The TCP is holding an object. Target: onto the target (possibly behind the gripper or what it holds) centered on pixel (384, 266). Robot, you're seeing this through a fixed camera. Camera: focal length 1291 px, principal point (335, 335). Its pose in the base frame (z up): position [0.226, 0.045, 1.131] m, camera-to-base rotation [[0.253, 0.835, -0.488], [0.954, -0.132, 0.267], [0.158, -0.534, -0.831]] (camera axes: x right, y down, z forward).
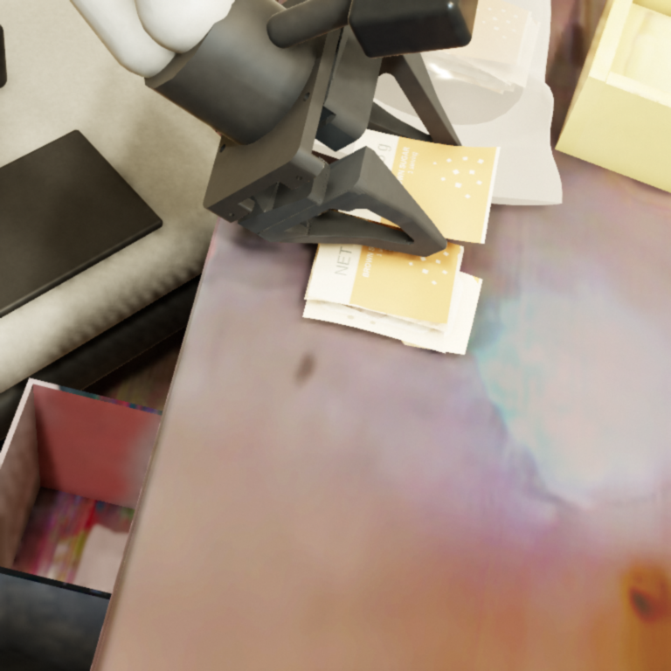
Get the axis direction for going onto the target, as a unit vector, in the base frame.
[0.00, 0.00, -1.00]
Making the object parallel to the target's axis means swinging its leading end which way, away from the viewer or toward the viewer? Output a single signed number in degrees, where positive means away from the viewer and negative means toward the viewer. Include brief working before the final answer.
Leading end at (418, 192)
10 mm back along its center line: (421, 179)
If it were straight, that would be at (423, 178)
The difference has a component of 1.5 px toward the viewer
At about 1.71 px/mm, that's 1.5 / 1.71 = 0.9 mm
Its top leans asin(0.9 / 10) = 5° that way, so its leading end points away from the viewer
Answer: -5
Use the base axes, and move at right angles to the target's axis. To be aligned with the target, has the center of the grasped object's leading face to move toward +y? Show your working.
Move to the right ≈ -3.9 mm, along [0.51, 0.86, 0.00]
Move away from the viewer ≈ -28.4 mm, along [-0.86, 0.51, 0.00]
y: -3.9 × 0.86 + -28.4 × 0.51 = -17.8 mm
Answer: No
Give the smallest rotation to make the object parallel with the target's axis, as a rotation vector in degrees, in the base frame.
[-5, -3, 0]
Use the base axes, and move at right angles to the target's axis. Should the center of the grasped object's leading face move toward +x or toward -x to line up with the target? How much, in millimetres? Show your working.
Move to the right ≈ -3.9 mm, along [0.51, 0.86, 0.00]
Move away from the viewer ≈ -28.4 mm, along [-0.86, 0.51, 0.00]
x: -3.9 × 0.51 + -28.4 × -0.86 = 22.4 mm
Answer: 22.4 mm +x
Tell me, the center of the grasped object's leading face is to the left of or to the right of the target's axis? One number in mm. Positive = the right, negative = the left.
3.9
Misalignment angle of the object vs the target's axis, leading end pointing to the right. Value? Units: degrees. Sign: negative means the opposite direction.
3
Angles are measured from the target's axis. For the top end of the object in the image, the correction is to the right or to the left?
right
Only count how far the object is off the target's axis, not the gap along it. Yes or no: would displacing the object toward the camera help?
Yes
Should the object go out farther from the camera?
No
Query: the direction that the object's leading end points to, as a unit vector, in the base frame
[-0.05, 0.09, -0.99]
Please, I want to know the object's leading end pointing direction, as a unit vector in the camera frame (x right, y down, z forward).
[-0.08, 0.48, 0.87]
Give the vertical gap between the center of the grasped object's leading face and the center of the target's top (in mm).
21.9
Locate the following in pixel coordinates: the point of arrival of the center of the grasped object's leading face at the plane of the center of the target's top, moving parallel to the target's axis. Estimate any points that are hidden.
(408, 222)
